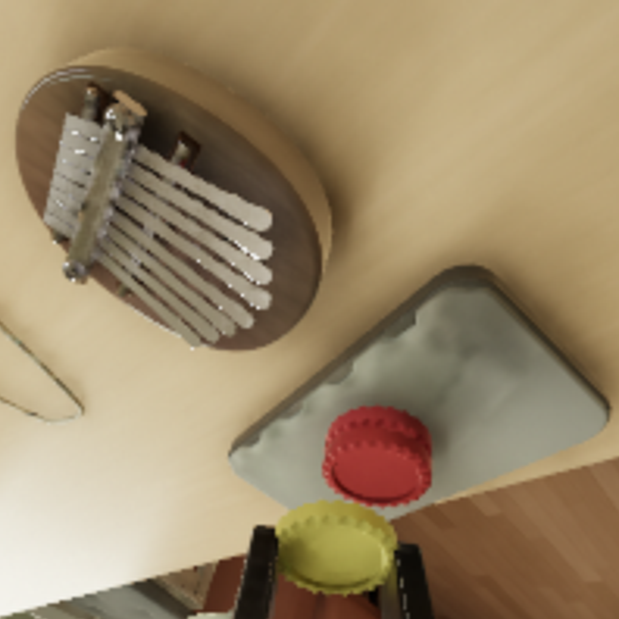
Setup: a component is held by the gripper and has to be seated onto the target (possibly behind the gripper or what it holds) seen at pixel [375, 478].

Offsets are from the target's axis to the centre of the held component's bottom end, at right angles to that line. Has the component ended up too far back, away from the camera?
No
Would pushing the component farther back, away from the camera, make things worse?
No
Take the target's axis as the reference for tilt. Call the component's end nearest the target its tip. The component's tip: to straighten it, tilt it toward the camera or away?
Toward, by 9°.
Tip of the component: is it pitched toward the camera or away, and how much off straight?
Away, 9°
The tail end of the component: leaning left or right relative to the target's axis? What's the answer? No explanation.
right
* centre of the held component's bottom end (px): (333, 540)
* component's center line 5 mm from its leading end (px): (333, 556)
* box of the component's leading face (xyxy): [273, 498, 397, 577]
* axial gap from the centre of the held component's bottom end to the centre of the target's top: 25.0 mm
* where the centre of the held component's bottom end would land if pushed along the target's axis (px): (345, 465)
